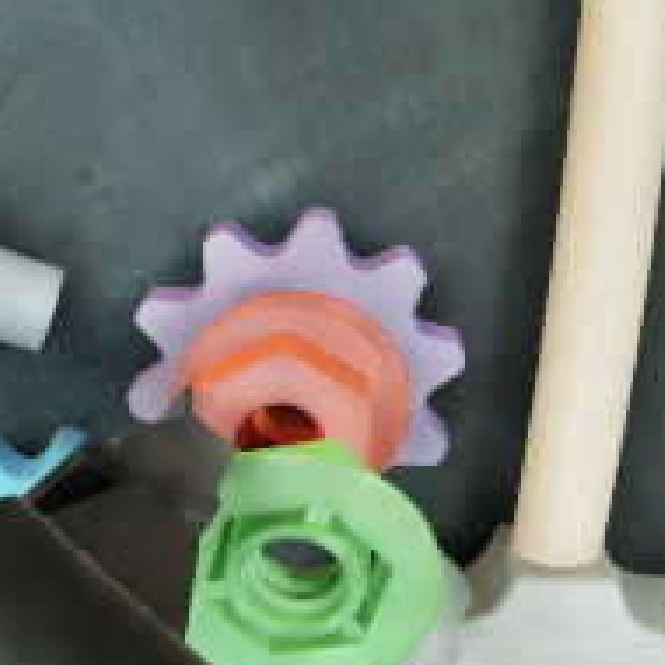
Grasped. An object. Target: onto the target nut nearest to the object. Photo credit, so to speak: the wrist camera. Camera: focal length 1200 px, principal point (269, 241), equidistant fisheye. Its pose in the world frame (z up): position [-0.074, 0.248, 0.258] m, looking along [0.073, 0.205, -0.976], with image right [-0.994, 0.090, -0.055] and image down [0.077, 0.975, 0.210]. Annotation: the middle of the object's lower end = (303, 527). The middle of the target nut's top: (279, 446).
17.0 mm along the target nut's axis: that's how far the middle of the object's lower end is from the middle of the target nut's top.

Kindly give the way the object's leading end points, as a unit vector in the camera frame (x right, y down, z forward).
[0.11, -0.33, 0.94]
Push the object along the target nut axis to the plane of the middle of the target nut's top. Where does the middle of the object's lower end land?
(307, 474)
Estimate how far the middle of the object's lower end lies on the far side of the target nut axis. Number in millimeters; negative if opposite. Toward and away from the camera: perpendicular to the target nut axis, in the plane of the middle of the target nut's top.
4
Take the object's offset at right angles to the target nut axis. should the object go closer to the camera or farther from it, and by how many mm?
closer to the camera, 4 mm
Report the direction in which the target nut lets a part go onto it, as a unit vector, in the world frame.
[0.00, 0.00, -1.00]
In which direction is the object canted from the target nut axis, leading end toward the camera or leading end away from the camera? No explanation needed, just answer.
Toward
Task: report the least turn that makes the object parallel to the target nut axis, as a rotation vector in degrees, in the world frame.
[7, -4, 0]
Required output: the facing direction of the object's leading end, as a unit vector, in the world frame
[-0.07, -0.12, -0.99]
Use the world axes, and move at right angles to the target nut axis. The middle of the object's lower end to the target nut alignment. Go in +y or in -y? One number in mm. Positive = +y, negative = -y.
-4
